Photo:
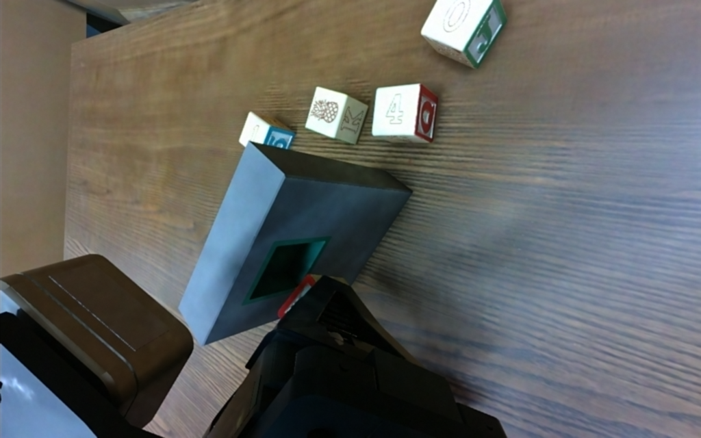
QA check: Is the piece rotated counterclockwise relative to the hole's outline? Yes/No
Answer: No
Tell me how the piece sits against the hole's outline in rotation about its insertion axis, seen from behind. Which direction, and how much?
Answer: Clockwise, 10 degrees
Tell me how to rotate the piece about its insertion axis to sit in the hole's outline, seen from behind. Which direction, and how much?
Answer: Counterclockwise, 10 degrees
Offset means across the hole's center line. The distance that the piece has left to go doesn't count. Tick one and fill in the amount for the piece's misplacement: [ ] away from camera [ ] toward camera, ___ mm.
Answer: Away from camera, 16.5 mm
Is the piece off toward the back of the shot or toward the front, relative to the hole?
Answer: Toward the back
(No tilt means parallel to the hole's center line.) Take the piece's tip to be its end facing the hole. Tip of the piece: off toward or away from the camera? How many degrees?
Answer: Away, 6°
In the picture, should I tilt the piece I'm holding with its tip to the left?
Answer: Yes
